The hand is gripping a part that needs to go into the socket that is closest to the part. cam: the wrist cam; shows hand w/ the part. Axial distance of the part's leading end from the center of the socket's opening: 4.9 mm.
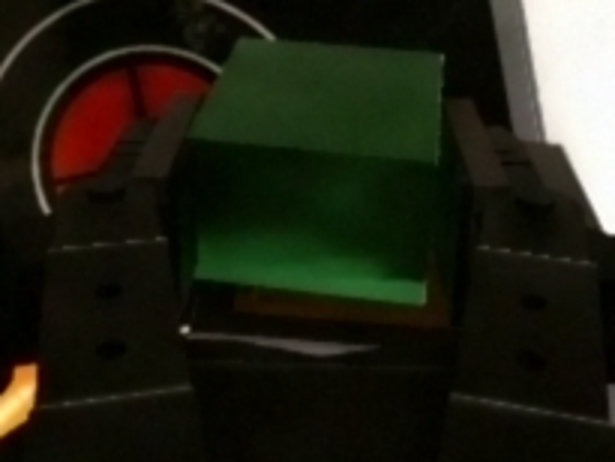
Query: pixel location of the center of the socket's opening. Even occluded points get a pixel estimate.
x=371, y=238
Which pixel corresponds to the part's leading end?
x=321, y=222
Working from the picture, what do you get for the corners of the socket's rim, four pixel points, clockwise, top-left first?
x=268, y=172, x=466, y=188, x=500, y=321, x=251, y=301
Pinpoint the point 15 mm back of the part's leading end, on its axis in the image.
x=323, y=148
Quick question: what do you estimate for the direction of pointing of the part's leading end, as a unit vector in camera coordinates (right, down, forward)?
[-0.02, 0.91, 0.42]
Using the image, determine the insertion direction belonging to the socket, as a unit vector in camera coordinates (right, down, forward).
[-0.07, 0.92, 0.39]
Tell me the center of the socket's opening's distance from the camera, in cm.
16.7 cm
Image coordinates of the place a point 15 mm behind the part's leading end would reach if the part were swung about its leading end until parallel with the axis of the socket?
x=328, y=147
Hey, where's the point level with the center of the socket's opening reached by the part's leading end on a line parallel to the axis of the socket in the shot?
x=319, y=245
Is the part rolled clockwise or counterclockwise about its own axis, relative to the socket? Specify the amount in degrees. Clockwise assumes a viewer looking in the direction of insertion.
7° clockwise
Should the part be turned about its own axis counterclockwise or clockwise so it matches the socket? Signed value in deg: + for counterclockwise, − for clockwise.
+7
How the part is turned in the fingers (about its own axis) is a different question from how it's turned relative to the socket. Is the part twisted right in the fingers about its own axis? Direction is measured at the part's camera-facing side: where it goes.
no
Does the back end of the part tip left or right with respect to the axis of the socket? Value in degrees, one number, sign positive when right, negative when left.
-3
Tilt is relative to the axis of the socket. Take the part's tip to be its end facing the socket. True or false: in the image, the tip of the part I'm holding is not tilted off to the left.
True
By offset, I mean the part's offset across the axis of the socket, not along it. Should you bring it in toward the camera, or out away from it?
Out away from it
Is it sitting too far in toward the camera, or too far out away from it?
Too far in toward the camera
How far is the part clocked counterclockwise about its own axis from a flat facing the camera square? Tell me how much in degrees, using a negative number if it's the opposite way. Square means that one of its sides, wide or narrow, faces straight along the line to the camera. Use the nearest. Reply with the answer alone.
-7
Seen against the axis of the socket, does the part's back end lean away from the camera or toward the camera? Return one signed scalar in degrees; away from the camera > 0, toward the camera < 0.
-2
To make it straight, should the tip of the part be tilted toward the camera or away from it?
The tip should be tilted 2° toward the camera.
